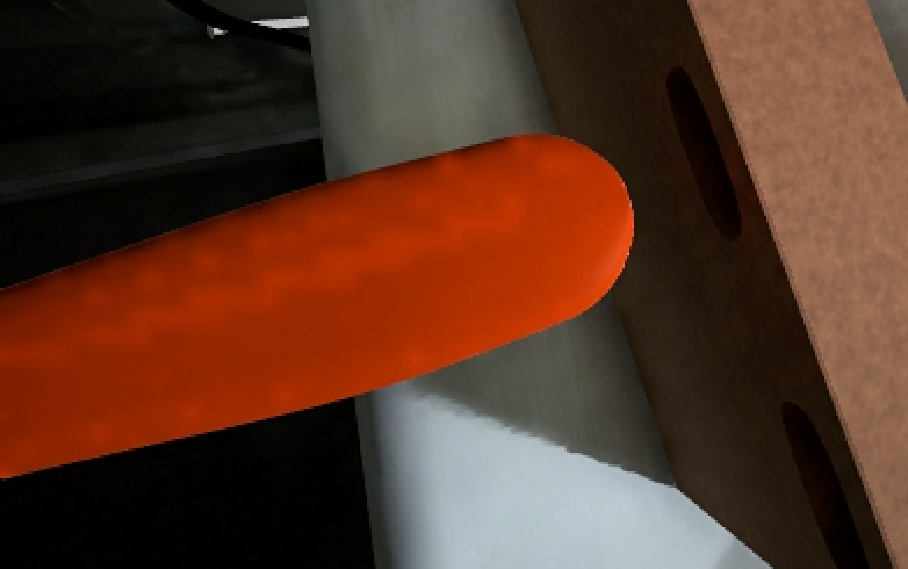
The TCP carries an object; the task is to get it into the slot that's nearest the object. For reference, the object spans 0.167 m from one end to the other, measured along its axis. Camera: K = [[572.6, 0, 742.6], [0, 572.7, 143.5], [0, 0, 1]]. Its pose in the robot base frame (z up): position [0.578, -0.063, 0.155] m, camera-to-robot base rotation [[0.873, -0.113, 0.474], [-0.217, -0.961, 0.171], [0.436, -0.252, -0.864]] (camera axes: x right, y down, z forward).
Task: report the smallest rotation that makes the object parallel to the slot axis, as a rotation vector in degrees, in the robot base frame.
[-1, 6, 1]

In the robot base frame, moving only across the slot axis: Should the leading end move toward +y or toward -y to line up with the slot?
+y

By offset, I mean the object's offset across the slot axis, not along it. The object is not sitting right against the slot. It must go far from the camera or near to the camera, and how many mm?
Far from the camera, by 4.0 mm.

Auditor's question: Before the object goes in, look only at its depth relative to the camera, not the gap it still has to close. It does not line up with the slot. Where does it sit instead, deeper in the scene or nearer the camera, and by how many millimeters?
Nearer the camera, 4.0 mm

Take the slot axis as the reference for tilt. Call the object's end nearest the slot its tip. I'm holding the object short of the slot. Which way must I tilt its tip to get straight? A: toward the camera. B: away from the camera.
B

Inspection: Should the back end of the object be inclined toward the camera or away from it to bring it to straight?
The back end should be inclined 7° toward the camera.

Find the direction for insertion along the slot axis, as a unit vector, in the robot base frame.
[0.99, 0.15, 0.00]

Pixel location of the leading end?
(627, 198)

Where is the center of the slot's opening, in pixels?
(702, 153)

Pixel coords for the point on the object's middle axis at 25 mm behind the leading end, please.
(404, 269)

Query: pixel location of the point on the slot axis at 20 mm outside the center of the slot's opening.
(564, 195)

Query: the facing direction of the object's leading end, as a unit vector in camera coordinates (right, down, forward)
[0.88, -0.27, 0.39]

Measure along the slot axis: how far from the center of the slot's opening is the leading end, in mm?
13.7 mm

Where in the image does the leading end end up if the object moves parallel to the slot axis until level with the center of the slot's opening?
(720, 168)

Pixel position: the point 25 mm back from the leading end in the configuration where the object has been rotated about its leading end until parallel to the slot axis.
(401, 272)
